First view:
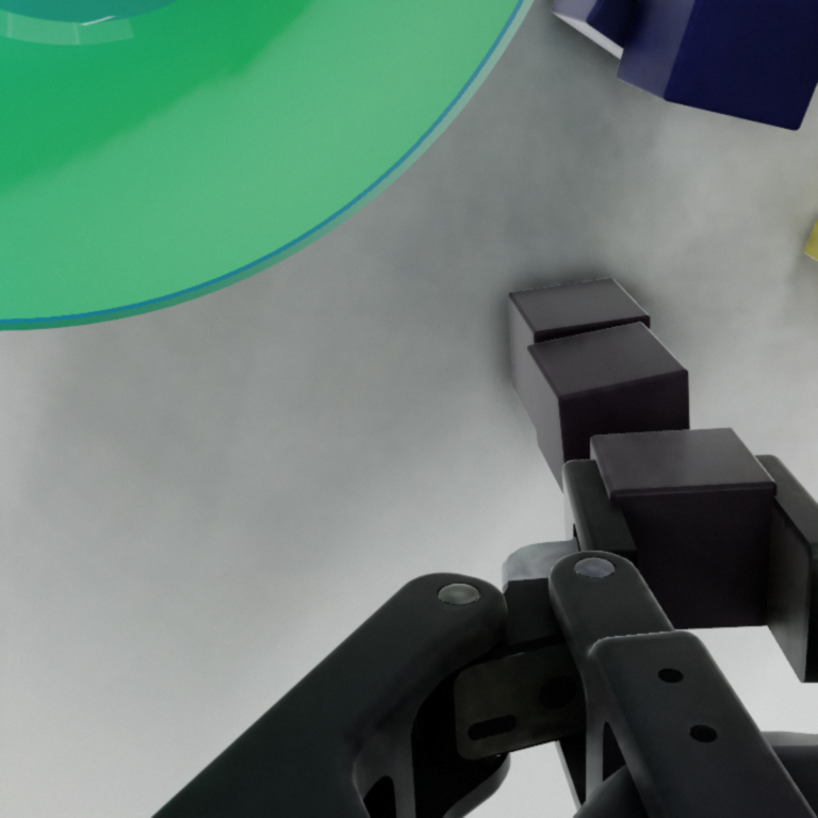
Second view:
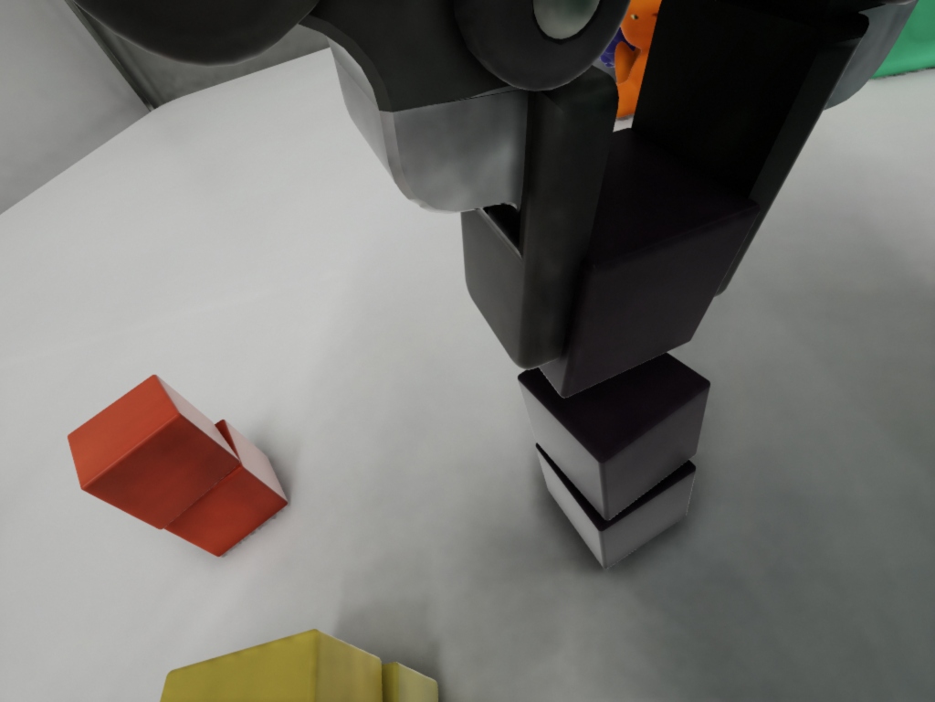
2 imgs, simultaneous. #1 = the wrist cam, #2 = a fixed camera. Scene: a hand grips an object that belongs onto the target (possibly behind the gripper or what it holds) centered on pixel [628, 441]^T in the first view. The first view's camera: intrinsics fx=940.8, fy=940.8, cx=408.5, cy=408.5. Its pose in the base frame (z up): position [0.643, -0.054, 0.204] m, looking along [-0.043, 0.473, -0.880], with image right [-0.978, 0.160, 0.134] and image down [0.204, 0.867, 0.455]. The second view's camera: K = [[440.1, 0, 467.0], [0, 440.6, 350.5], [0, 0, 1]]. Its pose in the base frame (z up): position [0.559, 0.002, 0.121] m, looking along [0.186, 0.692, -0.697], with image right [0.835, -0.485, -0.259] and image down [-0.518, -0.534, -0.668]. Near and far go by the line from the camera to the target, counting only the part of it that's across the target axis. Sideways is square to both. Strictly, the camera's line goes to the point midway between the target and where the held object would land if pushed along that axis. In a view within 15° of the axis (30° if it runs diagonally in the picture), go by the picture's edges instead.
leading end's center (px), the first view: (660, 494)
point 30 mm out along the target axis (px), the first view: (689, 529)
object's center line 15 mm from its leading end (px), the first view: (678, 531)
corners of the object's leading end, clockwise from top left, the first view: (589, 433), (733, 425), (729, 553), (591, 560)
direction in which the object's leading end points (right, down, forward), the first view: [0.05, -0.33, 0.94]
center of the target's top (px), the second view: (606, 377)
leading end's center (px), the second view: (582, 319)
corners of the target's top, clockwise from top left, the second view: (514, 374), (610, 312), (714, 381), (600, 463)
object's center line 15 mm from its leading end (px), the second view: (599, 249)
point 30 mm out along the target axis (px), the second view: (598, 247)
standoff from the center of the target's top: 13.7 mm
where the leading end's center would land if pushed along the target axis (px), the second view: (588, 369)
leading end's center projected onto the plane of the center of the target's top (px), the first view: (634, 457)
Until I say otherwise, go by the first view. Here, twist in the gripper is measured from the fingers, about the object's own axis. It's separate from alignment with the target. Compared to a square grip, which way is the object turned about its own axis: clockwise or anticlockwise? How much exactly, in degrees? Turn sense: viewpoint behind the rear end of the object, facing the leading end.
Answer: 1.4 deg anticlockwise
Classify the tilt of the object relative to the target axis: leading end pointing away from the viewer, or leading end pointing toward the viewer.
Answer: away
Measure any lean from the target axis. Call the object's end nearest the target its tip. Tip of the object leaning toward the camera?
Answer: No
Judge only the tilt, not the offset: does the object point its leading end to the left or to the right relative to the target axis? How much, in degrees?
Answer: 3.8 deg right
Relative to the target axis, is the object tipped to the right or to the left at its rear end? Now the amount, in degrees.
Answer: 3.8 deg left
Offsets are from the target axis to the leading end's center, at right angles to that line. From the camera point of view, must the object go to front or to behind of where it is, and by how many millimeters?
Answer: To front, 4.0 mm
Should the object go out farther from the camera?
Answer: No
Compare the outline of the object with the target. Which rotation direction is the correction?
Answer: Counterclockwise
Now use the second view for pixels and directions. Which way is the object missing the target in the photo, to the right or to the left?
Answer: It's missing it to the left.
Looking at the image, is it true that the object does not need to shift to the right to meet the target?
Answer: No
